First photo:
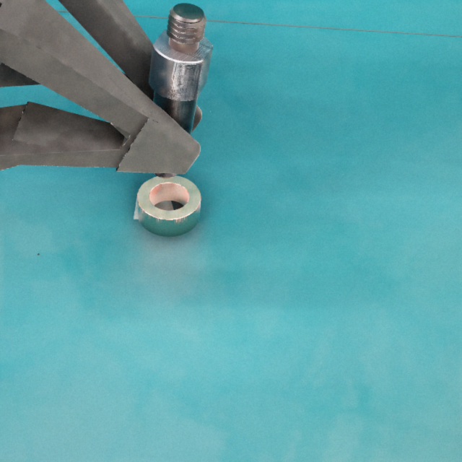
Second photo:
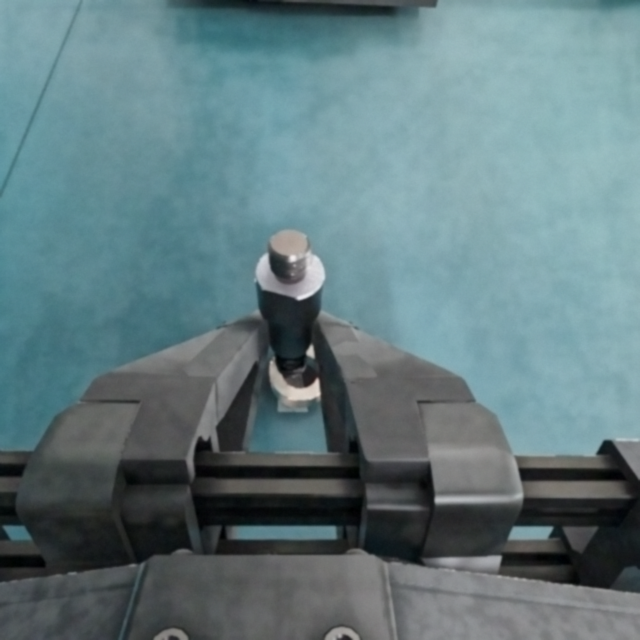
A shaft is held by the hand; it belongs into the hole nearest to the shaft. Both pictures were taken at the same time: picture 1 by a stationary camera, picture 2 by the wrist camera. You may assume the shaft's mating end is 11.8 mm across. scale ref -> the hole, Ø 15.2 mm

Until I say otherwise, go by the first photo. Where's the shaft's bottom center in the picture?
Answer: (163, 170)

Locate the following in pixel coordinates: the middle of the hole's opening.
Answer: (169, 196)

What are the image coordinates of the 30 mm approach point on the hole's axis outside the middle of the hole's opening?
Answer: (169, 136)

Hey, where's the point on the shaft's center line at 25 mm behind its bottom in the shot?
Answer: (171, 118)

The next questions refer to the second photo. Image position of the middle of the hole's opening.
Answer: (300, 370)

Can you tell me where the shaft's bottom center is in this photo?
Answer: (291, 366)

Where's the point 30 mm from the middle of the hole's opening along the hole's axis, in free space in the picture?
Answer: (301, 338)

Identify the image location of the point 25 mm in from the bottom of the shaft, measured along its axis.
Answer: (290, 330)

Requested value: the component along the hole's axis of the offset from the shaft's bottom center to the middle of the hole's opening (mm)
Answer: 10.4

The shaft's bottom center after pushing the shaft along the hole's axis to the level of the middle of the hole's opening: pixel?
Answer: (291, 376)

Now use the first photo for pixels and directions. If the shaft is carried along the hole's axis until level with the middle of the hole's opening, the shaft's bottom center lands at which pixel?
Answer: (163, 189)

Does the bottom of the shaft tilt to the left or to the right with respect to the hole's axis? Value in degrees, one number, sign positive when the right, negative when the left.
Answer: -6

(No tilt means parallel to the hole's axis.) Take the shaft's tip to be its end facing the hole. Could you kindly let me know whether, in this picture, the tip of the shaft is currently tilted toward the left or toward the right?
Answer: The tip is tilted toward the left.

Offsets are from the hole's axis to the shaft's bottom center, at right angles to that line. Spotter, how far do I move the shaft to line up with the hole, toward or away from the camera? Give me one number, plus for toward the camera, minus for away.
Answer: +3.7 mm

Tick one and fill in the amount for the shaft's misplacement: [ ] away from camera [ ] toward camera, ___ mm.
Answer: Away from camera, 3.7 mm

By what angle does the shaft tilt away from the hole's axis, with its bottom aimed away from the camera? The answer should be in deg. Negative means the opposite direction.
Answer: 0

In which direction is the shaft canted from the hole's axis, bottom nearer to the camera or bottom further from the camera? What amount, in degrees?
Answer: 0°

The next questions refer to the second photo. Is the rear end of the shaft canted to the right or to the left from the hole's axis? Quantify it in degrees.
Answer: 0°

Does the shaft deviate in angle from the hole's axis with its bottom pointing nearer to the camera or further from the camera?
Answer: nearer
